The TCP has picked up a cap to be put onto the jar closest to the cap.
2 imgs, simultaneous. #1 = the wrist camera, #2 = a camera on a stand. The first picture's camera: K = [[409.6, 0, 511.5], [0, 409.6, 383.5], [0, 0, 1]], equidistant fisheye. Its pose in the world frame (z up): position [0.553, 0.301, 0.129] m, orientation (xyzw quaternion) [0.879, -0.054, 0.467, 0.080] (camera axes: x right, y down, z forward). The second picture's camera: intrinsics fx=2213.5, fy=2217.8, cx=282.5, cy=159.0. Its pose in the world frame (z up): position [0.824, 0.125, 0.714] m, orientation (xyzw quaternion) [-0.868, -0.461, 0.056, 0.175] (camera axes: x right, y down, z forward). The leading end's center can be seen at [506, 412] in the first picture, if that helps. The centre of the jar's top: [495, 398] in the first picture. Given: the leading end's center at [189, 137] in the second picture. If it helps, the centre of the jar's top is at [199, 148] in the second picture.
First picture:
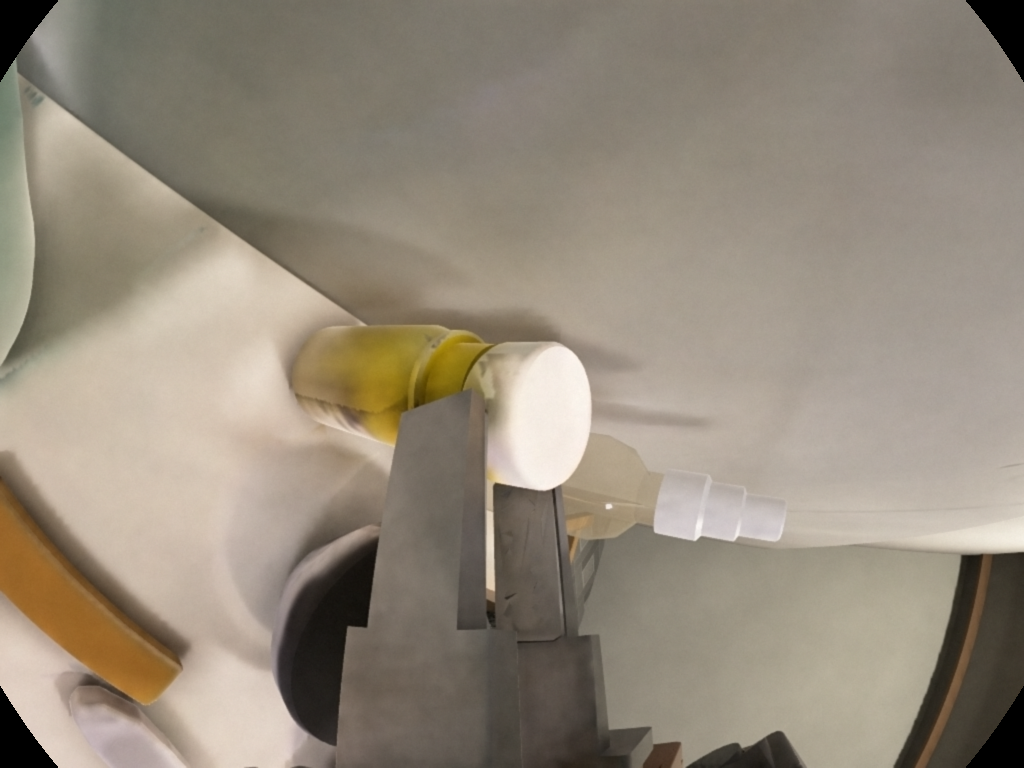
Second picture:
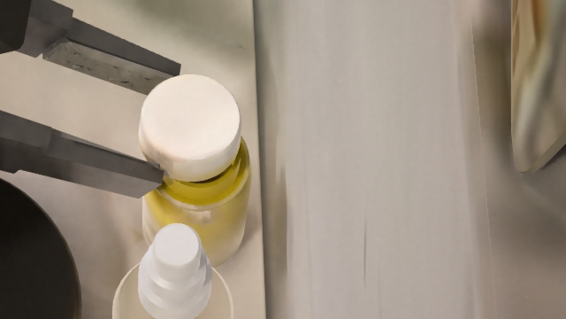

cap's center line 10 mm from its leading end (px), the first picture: [543, 415]
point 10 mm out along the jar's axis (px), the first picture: [531, 403]
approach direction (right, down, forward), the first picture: [-0.83, -0.09, 0.55]
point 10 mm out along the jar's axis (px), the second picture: [200, 136]
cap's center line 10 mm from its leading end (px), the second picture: [191, 122]
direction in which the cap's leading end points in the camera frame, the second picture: [-0.09, 0.45, 0.89]
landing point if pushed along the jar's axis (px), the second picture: [188, 144]
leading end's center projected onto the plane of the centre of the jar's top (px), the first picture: [487, 409]
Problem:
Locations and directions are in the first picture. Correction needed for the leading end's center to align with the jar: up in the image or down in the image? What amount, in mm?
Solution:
up, 2.8 mm
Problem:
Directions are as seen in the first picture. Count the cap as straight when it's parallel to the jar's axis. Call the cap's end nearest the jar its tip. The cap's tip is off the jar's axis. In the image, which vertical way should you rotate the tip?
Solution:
Up
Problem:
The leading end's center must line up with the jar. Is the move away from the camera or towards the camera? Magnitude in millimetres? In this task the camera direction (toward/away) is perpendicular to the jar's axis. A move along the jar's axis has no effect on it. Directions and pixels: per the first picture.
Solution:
away, 2.4 mm
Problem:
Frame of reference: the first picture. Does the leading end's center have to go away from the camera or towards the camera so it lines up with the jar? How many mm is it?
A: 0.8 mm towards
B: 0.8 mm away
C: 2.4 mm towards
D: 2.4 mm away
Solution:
D
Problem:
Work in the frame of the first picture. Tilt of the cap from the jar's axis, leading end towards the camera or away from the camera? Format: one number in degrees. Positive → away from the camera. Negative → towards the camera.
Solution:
5
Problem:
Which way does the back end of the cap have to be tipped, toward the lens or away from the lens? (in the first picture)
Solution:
Away from the lens
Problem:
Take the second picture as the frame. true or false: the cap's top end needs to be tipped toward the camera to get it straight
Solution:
true
